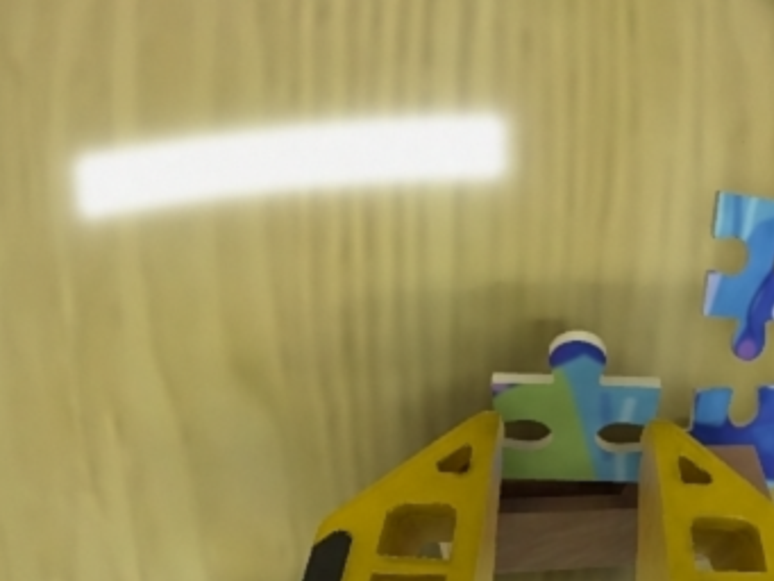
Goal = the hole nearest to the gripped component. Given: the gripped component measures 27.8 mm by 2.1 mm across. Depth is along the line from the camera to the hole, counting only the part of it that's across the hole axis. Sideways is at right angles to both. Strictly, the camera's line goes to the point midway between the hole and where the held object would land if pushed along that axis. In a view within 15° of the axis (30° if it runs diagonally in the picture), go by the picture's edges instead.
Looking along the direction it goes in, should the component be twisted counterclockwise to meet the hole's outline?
Yes.
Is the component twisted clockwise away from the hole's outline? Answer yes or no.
Yes
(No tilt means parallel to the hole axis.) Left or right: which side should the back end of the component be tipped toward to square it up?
Right
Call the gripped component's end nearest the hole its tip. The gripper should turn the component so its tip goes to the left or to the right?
So the tip goes to the left.
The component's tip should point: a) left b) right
a
